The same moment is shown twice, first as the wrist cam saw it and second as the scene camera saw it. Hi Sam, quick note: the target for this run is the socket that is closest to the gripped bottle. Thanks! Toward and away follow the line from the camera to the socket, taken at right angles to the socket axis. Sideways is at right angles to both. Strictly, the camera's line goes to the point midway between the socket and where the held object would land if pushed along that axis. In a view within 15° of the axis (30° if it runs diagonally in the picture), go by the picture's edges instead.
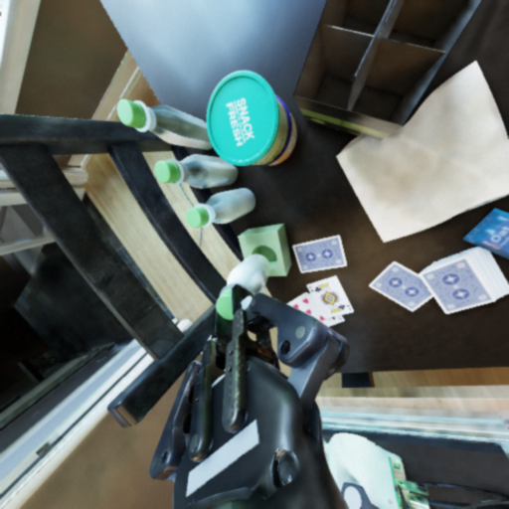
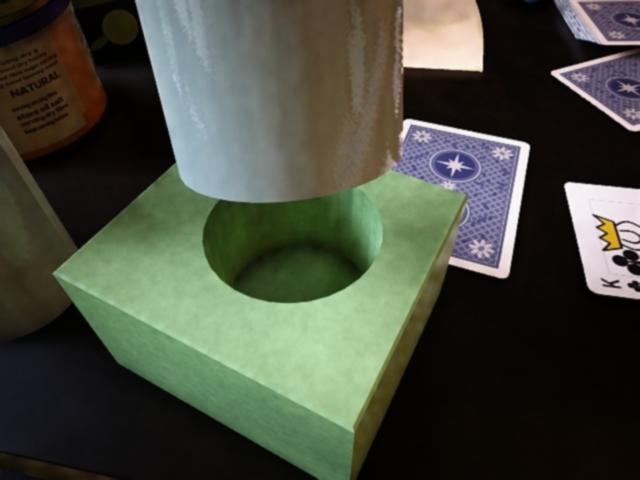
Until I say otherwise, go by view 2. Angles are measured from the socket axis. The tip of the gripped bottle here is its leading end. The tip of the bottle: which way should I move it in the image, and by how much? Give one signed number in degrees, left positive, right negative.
2°

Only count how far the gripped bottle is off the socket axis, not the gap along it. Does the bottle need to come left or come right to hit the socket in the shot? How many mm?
Left, 1 mm

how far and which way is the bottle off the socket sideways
1 mm right

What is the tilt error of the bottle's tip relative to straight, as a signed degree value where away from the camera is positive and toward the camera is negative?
-19°

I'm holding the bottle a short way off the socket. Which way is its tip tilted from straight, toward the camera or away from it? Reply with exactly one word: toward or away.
toward

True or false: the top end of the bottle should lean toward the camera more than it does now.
True

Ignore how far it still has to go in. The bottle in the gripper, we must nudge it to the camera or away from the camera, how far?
Away from the camera, 6 mm.

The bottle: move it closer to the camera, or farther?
Farther
